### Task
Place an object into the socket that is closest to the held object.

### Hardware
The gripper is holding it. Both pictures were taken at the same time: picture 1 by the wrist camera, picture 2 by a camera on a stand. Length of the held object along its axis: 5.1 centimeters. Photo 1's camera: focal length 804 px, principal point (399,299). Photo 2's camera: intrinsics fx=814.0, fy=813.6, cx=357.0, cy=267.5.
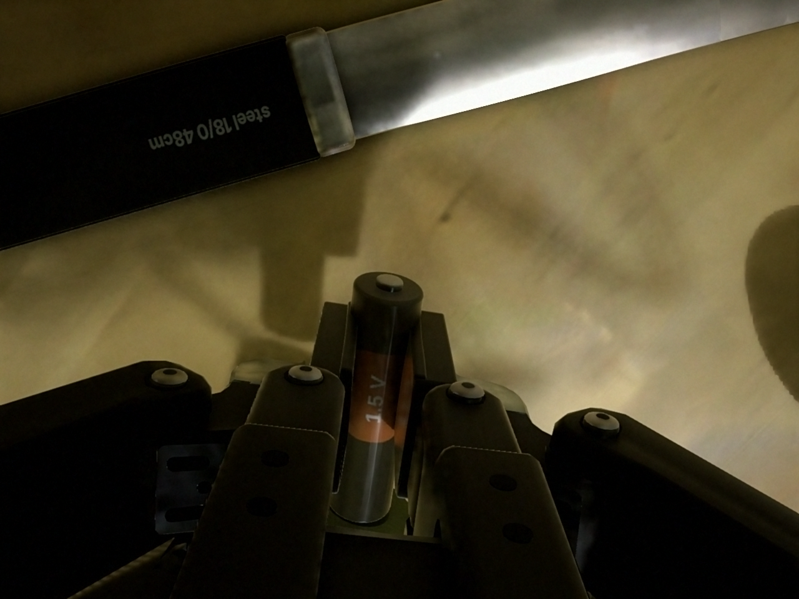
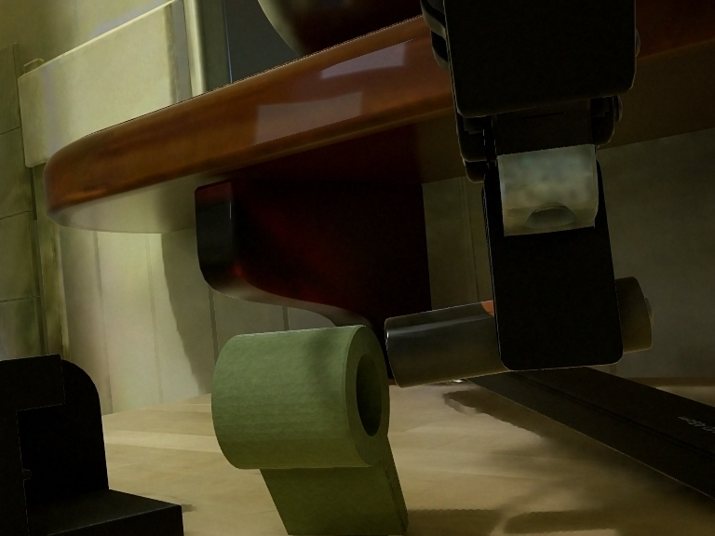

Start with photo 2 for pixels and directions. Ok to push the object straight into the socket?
No. Swing the object's back end 7 deg toward the bottom of the picture and 8 deg toward the viewer, pivoting on its leading end. Move the object 8 mm toward the bottom of the picture. Then slide it straight in.
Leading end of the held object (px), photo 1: (358,503)
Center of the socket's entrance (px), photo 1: (355,503)
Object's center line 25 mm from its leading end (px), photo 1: (376,402)
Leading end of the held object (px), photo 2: (389,354)
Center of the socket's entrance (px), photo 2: (369,394)
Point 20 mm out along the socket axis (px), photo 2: (467,389)
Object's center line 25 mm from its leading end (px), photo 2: (514,329)
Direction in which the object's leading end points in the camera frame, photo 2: [-0.96, 0.21, 0.17]
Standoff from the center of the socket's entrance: 5 mm
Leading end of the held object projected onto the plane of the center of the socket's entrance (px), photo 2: (366,356)
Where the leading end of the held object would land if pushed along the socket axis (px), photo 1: (351,522)
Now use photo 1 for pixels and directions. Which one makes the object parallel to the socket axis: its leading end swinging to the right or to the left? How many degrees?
7 deg left
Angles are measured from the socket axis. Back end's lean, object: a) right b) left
b
